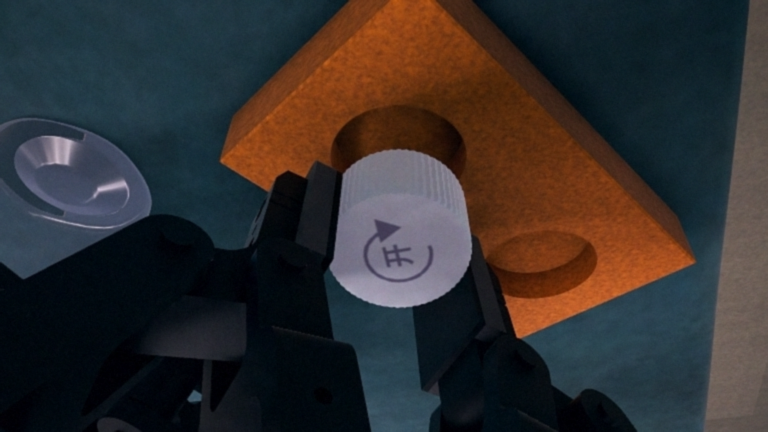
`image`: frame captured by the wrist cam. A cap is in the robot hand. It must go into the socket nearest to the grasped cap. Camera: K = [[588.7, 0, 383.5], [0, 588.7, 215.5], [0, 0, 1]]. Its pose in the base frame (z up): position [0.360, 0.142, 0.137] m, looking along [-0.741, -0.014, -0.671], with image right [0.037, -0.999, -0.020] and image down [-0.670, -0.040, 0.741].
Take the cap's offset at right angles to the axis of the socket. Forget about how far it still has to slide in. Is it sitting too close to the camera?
Yes
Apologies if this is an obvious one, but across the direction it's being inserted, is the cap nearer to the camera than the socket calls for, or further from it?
nearer
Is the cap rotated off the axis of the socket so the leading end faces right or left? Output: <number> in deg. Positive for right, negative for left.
0
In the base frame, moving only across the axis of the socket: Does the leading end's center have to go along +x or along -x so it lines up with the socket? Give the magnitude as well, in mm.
-x, 4.0 mm
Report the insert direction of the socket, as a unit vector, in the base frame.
[0.00, 0.00, -1.00]
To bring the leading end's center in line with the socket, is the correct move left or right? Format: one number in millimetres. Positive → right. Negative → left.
0.0
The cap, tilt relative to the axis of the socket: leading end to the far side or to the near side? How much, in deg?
far side, 14°
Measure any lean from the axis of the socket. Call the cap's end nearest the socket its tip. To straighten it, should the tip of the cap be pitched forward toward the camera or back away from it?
The tip should be pitched forward toward the camera.
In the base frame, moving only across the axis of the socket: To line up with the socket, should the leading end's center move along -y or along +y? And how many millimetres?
-y, 0.2 mm
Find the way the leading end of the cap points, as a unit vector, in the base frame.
[-0.24, -0.01, -0.97]
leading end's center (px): [398, 208]
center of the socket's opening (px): [398, 160]
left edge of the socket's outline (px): [330, 160]
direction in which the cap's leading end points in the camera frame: [0.02, -0.55, 0.83]
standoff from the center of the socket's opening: 21.2 mm
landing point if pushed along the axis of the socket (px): [398, 148]
